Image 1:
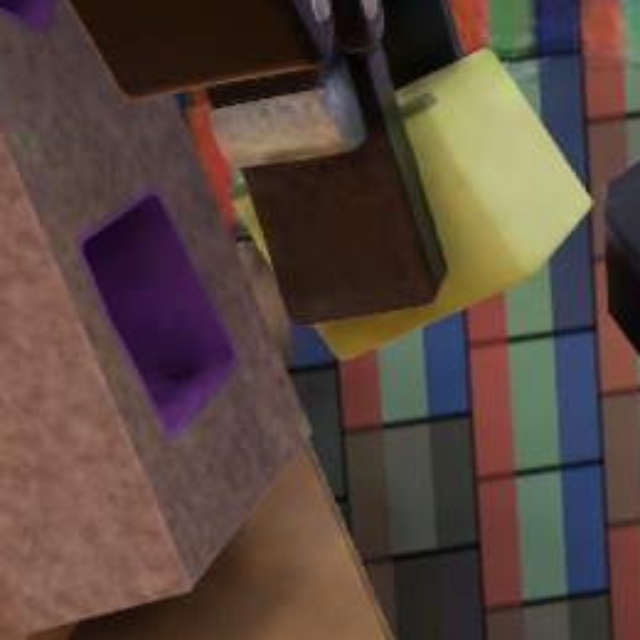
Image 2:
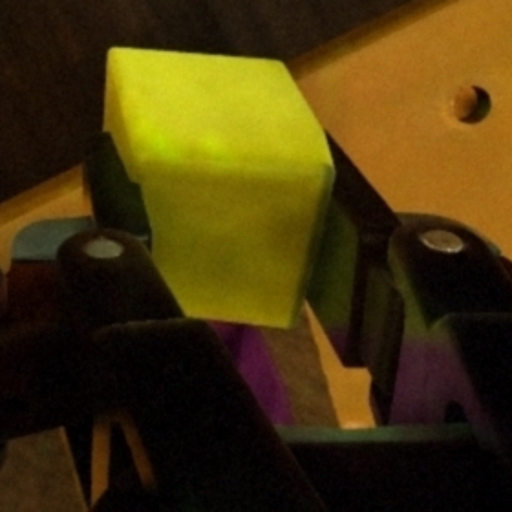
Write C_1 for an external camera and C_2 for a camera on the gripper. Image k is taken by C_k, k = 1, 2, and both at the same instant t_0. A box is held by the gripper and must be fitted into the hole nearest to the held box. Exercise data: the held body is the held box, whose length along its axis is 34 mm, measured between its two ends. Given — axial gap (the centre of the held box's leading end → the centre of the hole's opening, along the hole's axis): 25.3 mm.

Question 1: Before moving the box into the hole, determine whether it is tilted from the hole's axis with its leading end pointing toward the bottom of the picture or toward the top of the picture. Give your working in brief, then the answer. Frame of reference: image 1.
Leading end at (311, 245)
30 mm back along its center line: (489, 162)
If it were straight, that would be at (503, 187)
The difference has a component of 28.0 px toward the top of the picture
At about 7.26 px/mm, that's 28.0 / 7.26 = 3.9 mm
Its tail end leans asin(3.9 / 30) = 7° that way, so its leading end points toward the bottom of the picture
Answer: down

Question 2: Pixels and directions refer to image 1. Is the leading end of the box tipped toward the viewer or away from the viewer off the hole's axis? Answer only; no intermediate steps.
away

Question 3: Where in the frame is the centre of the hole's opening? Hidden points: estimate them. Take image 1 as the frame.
(160, 304)

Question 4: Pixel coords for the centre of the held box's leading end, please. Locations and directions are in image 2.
(190, 259)

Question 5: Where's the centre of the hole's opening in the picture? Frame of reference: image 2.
(182, 361)

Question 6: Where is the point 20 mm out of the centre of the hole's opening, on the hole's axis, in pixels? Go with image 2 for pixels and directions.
(189, 277)

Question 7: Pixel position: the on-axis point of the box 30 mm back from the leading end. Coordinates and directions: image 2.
(210, 124)

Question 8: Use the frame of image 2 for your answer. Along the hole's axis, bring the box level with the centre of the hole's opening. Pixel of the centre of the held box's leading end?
(181, 368)

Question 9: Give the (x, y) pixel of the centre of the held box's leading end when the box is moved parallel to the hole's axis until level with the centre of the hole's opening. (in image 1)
(156, 292)
